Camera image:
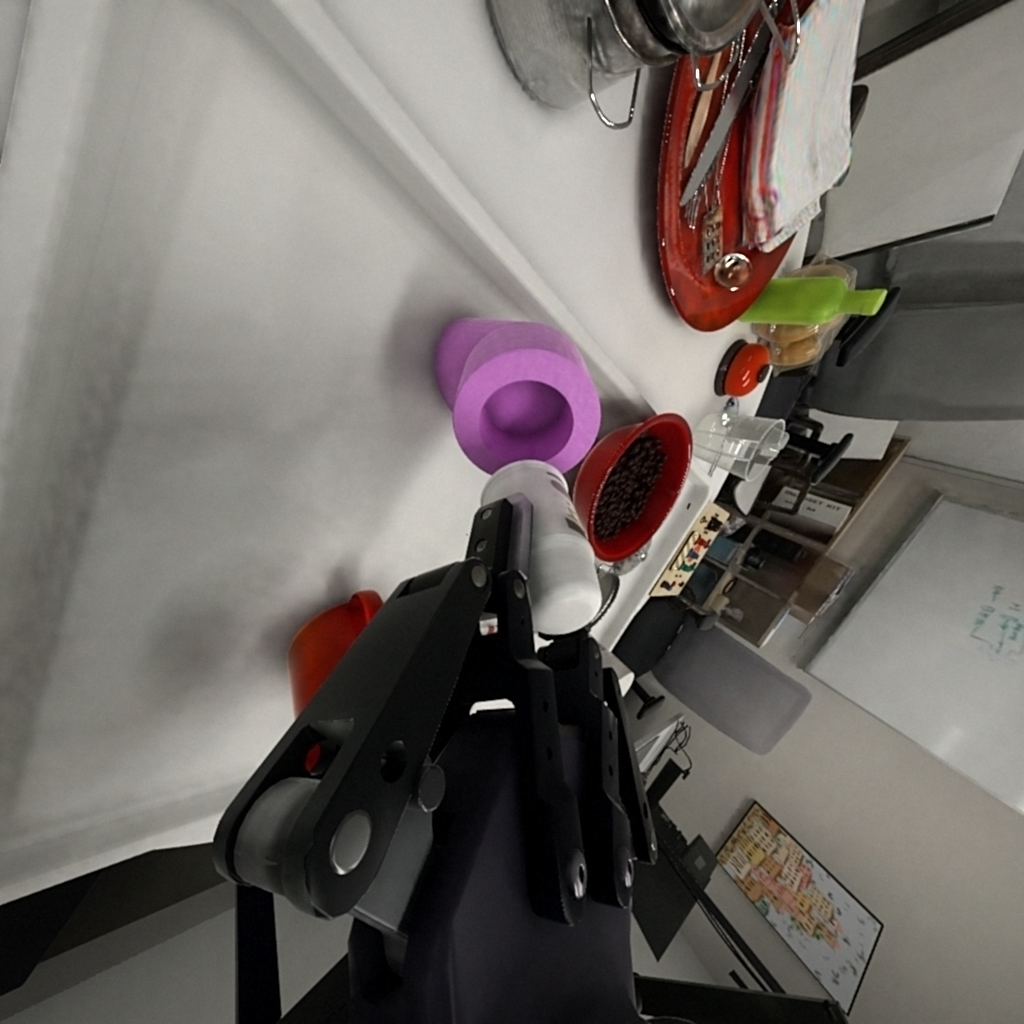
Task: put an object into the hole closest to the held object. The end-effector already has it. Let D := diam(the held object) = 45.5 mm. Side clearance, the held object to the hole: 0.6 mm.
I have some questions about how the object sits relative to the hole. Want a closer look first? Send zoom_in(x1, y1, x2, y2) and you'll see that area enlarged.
zoom_in(380, 320, 740, 680)
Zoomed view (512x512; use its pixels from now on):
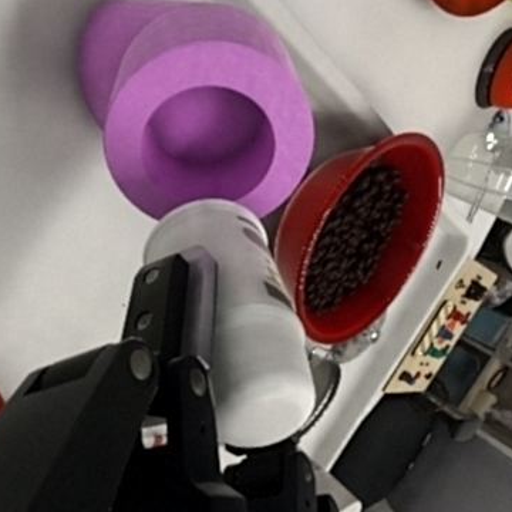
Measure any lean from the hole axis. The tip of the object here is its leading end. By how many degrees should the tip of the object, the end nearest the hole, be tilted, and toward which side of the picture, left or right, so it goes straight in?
11° to the right
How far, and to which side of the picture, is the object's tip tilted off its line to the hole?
11° to the left
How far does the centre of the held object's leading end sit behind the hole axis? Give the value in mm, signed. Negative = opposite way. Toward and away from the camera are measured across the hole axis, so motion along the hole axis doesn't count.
30.1
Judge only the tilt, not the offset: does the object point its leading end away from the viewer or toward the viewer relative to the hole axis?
Away
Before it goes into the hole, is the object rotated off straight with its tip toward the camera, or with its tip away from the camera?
It's rotated with its tip away from the camera.
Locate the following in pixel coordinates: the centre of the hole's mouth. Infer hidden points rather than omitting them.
(207, 152)
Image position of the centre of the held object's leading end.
(204, 254)
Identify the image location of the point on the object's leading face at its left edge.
(142, 263)
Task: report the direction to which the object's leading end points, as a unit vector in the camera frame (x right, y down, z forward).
[-0.18, -0.60, 0.78]
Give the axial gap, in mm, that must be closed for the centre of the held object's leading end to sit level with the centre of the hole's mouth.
19.4 mm
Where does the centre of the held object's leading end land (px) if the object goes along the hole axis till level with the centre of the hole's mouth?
(203, 221)
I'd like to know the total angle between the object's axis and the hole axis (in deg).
13 degrees
